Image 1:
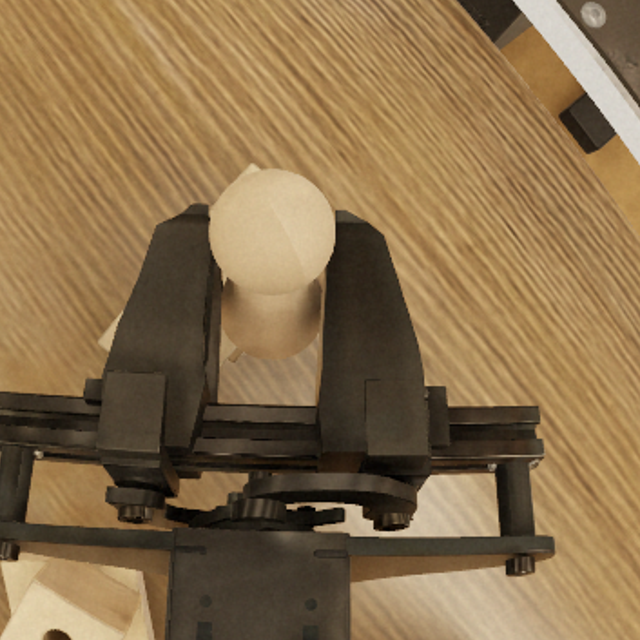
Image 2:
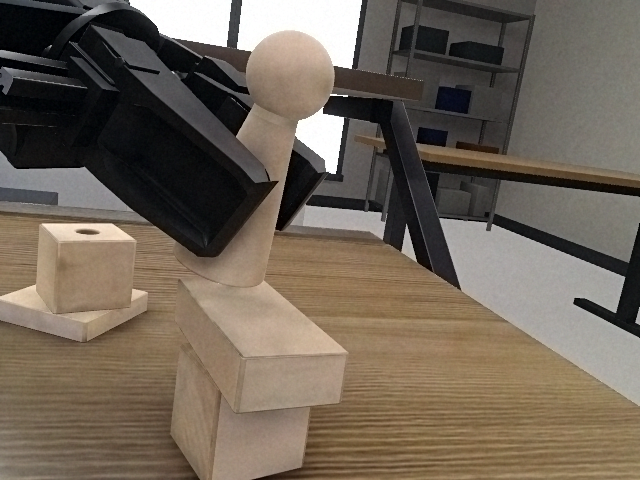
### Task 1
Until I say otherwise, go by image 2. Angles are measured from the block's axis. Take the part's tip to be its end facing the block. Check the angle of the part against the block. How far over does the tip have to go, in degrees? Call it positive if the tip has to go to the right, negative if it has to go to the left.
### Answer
+14°
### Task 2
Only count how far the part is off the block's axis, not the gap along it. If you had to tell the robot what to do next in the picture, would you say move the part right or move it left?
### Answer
I'd say move it right.
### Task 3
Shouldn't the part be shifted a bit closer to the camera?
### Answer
No
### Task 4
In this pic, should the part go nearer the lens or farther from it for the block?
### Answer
Farther
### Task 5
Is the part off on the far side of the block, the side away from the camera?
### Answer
No
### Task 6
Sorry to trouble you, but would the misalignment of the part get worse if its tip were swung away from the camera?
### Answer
Yes
